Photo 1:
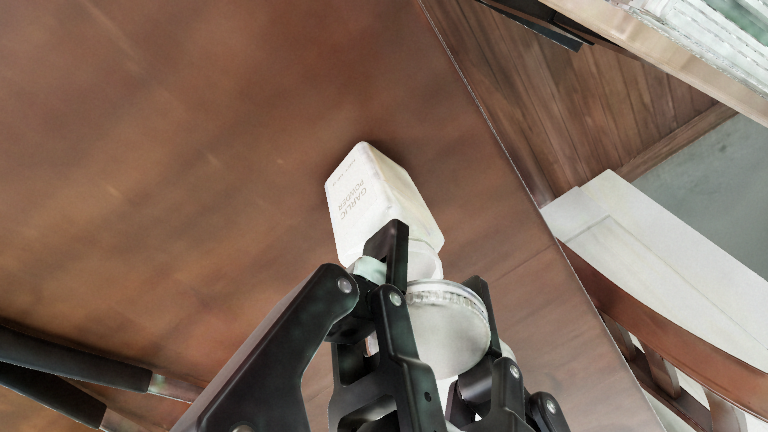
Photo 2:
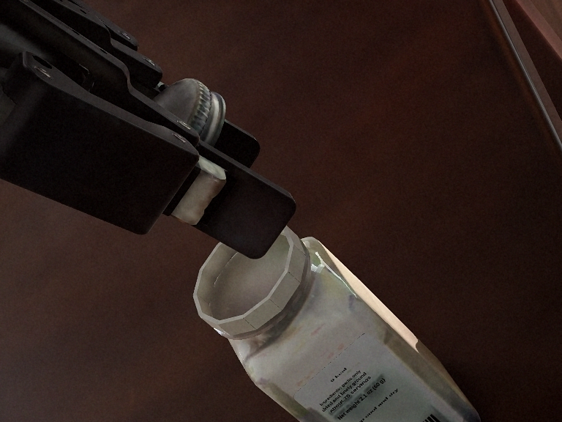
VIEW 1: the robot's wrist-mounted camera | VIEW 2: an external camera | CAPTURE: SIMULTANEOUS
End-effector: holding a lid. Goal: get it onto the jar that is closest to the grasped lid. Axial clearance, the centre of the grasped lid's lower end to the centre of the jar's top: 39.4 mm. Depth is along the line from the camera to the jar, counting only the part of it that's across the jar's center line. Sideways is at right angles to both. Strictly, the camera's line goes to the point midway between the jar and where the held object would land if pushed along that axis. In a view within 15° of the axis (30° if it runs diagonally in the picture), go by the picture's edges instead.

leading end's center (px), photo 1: (426, 323)
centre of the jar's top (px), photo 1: (404, 280)
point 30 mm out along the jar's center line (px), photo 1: (422, 330)
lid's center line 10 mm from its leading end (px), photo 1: (429, 345)
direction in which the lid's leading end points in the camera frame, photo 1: [-0.01, -0.54, 0.84]
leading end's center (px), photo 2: (175, 155)
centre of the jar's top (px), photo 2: (242, 270)
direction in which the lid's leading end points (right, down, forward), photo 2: [0.71, 0.56, 0.43]
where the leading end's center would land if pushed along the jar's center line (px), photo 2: (254, 227)
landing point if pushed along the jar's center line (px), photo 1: (400, 255)

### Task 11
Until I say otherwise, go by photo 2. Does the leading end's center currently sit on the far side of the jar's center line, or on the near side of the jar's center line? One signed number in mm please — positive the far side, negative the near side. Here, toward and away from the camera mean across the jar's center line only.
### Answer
10

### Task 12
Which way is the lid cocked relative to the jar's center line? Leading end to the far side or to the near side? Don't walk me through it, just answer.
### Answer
near side

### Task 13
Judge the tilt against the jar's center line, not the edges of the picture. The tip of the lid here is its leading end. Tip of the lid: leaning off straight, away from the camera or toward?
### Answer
Toward

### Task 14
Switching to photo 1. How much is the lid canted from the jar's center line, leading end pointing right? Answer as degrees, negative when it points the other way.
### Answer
11
